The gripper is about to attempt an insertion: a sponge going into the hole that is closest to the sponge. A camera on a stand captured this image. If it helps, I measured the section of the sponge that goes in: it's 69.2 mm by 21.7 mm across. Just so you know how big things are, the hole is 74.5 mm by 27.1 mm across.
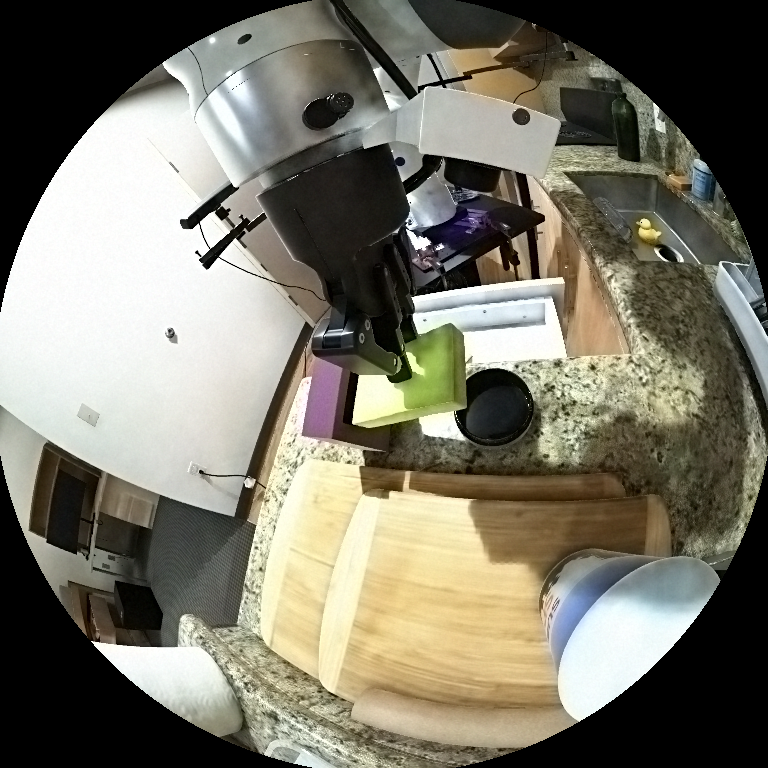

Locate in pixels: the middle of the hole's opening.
[354, 390]
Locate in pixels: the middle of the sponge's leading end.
[363, 395]
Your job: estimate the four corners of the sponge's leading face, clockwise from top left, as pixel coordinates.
[359, 362], [374, 369], [367, 428], [351, 423]
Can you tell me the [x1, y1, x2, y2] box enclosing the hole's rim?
[342, 353, 365, 427]
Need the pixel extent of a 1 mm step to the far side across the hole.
0.5
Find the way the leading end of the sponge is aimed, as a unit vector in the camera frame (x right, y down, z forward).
[-0.68, 0.23, 0.69]
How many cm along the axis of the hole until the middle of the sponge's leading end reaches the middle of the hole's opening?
1.13 cm
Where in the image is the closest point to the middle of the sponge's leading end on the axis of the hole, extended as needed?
[363, 390]
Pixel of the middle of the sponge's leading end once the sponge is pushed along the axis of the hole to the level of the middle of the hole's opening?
[354, 395]
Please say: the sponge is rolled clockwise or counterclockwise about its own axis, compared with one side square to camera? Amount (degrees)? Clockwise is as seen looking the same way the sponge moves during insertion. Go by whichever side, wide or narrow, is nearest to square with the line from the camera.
31 degrees clockwise
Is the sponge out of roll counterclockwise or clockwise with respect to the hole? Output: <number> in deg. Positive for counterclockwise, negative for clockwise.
-4
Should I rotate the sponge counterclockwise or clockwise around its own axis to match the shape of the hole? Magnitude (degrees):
4 degrees counterclockwise
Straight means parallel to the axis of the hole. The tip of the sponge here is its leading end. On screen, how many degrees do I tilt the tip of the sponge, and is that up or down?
10°, up
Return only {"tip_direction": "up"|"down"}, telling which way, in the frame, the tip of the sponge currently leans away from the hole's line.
{"tip_direction": "down"}
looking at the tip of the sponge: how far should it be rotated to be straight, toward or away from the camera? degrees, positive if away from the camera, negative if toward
-17°
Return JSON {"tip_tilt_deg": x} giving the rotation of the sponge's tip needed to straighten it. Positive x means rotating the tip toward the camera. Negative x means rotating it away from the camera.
{"tip_tilt_deg": 17}
